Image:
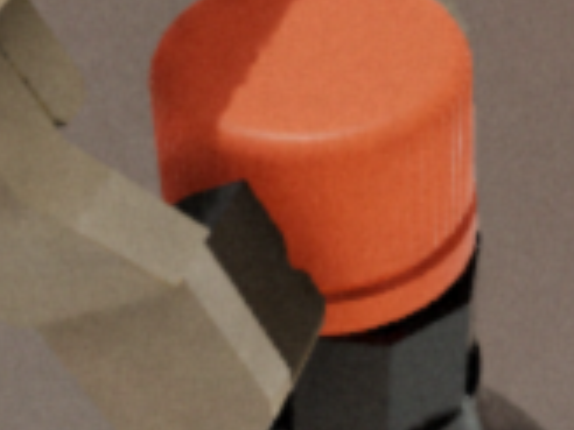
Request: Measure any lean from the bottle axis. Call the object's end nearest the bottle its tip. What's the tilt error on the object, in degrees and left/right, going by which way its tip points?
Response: 2° right
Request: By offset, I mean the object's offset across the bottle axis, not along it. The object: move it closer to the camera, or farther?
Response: Closer
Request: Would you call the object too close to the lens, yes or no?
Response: No
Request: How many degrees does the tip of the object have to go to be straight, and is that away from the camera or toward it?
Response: 3°, away from the camera
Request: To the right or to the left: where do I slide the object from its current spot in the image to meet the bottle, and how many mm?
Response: To the right, 3 mm
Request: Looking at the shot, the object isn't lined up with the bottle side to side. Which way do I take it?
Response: Right
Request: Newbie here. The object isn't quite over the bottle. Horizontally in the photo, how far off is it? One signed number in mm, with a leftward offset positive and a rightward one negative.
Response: +3 mm
